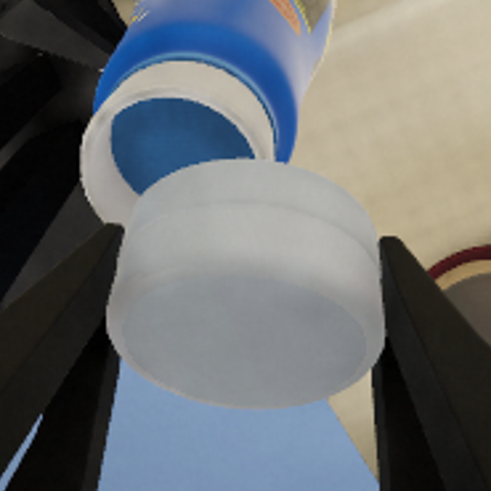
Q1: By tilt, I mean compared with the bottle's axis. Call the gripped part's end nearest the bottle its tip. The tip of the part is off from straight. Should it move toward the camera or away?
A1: away
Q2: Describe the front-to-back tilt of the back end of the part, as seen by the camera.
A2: Leaning away from the camera
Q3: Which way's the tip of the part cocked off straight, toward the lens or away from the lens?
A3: Toward
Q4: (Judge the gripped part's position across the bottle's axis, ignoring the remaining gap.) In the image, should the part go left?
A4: Yes
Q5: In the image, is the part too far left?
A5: No
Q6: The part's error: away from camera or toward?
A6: Away from the camera.
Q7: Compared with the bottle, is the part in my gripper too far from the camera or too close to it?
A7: It's too far from the camera.
